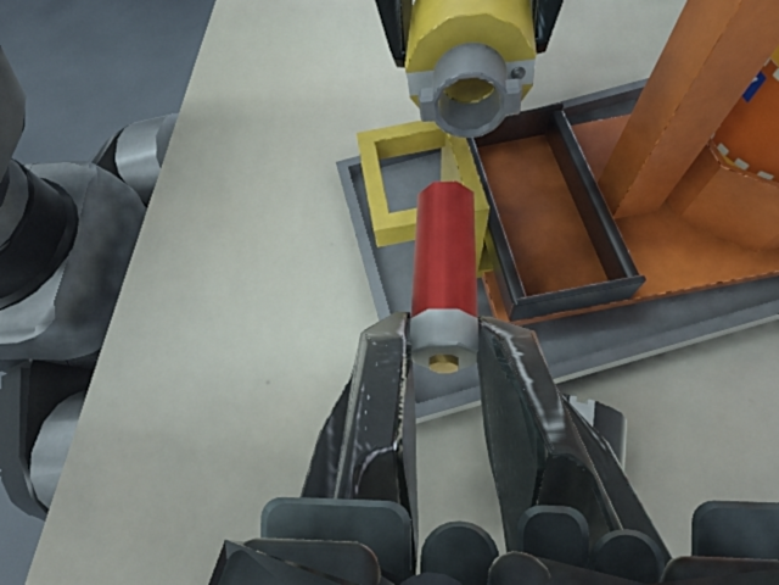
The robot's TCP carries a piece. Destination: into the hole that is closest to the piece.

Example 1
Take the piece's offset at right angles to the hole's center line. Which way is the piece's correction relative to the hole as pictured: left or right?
Right
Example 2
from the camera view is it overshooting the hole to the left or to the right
to the left
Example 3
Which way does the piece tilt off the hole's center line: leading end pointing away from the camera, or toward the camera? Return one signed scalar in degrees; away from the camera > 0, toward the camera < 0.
1
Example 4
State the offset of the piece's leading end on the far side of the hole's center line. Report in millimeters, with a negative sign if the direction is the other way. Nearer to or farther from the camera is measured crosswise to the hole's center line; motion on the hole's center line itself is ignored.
10.3
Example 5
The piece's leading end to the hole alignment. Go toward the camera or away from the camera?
Toward
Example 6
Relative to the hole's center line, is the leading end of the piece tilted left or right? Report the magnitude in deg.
1 deg left
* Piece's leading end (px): x=446, y=198
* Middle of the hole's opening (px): x=469, y=107
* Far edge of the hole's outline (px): x=468, y=134
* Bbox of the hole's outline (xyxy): [437, 79, 502, 133]
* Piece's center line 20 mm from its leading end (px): x=445, y=263
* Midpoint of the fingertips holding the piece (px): x=442, y=325
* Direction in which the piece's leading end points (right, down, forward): [0.07, -0.86, 0.51]
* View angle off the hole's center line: 38 deg
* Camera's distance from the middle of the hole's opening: 12.9 cm
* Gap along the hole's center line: 21.5 mm
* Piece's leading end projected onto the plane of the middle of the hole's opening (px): x=448, y=139
